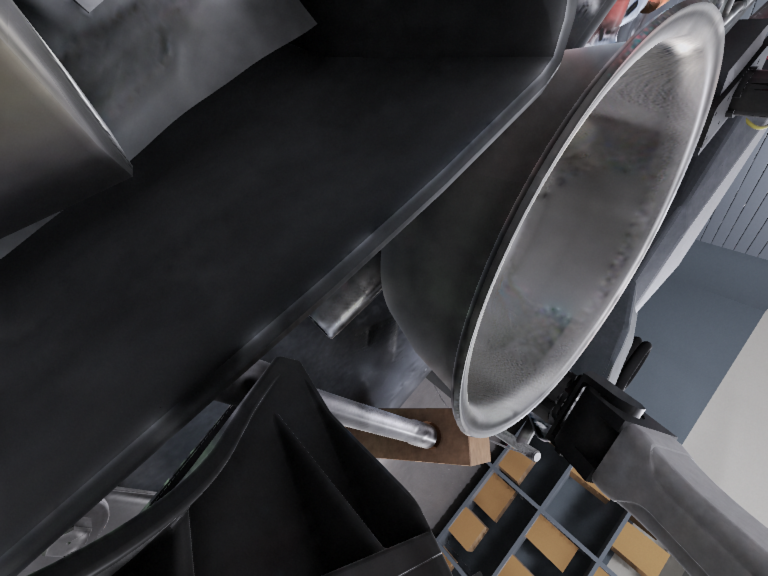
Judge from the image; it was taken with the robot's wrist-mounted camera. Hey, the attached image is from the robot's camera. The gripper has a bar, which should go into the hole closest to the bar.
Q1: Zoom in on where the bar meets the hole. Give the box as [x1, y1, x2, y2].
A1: [360, 390, 460, 490]
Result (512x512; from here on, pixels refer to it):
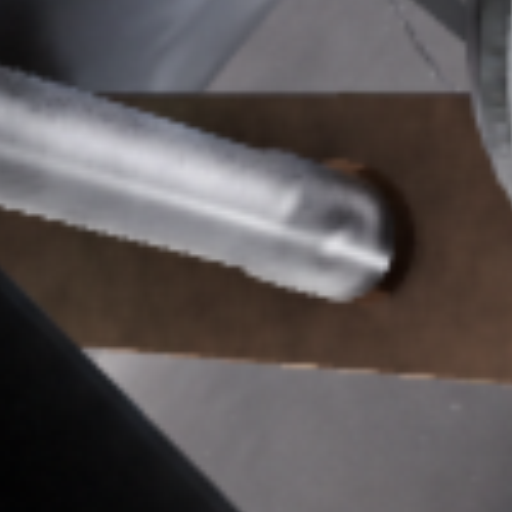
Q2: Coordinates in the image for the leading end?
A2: (341, 232)
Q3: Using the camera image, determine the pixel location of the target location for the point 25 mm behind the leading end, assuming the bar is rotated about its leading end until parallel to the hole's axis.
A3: (226, 238)
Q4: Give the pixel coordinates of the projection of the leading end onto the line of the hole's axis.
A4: (338, 229)
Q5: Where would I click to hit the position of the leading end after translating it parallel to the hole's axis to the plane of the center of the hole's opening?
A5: (354, 232)
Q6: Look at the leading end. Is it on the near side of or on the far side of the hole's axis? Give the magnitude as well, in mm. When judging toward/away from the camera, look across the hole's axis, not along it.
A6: near side, 0.4 mm
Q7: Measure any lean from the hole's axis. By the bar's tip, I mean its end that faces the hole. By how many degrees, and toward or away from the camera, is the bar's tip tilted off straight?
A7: 7 degrees, toward the camera.
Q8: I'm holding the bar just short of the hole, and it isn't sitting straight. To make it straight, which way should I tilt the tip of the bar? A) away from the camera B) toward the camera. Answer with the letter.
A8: A
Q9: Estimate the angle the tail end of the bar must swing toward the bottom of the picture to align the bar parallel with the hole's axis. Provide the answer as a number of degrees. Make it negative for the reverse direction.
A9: 11
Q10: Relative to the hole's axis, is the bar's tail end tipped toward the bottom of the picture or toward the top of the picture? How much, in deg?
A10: up, 11 degrees
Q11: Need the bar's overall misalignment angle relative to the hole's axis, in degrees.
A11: 13 degrees
